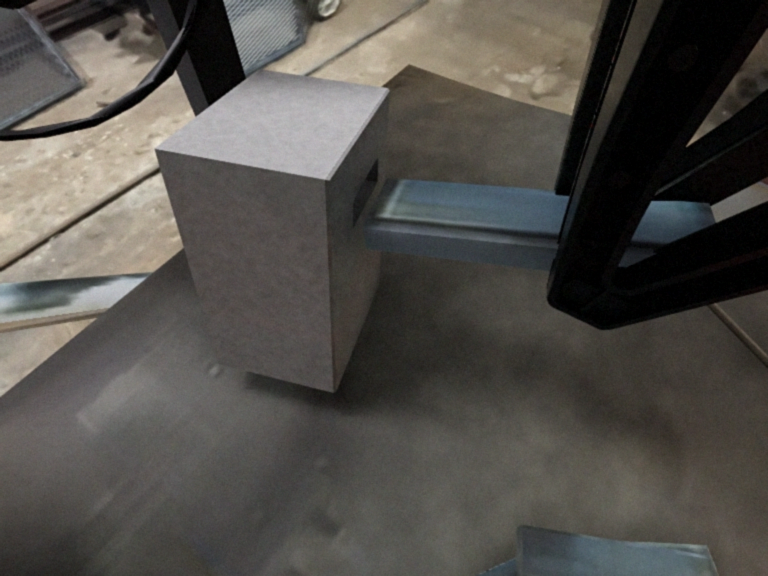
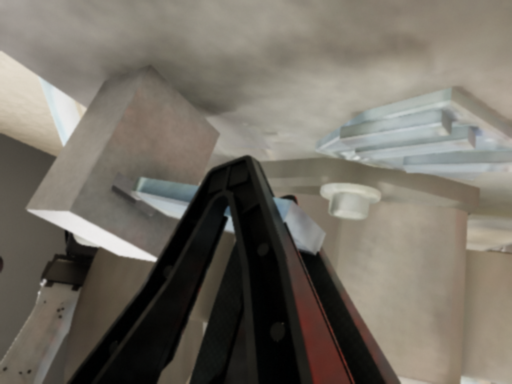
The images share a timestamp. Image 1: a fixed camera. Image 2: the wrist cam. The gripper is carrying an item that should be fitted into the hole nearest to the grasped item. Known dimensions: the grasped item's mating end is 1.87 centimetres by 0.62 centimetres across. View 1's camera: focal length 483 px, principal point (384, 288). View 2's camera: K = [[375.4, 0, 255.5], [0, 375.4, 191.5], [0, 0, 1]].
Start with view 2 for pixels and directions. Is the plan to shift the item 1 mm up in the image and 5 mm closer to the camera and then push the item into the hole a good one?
Not yet. Swing the item's rear end 7° up in the image and 2° farther from the camera, pivoting on its leading end. Then make that move, and guide it straight in.
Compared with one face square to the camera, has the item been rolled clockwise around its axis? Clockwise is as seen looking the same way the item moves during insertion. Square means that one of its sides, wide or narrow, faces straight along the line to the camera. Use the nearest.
yes
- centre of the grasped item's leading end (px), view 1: (377, 210)
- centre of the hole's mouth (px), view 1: (366, 190)
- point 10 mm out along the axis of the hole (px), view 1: (411, 198)
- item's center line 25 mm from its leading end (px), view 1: (497, 222)
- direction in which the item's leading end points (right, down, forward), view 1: [-0.96, -0.13, 0.26]
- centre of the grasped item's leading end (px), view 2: (154, 197)
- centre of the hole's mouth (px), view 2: (136, 195)
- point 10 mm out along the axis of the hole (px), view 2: (153, 195)
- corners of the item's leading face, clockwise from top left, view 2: (138, 176), (176, 202), (169, 217), (129, 192)
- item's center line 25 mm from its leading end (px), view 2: (201, 208)
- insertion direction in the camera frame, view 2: [-0.78, 0.01, 0.62]
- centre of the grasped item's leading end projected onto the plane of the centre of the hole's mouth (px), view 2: (147, 197)
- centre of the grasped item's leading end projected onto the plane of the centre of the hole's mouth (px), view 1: (360, 207)
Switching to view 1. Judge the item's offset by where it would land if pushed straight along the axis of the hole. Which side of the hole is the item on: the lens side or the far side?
the lens side
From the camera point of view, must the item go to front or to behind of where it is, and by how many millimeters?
To behind, 3 mm
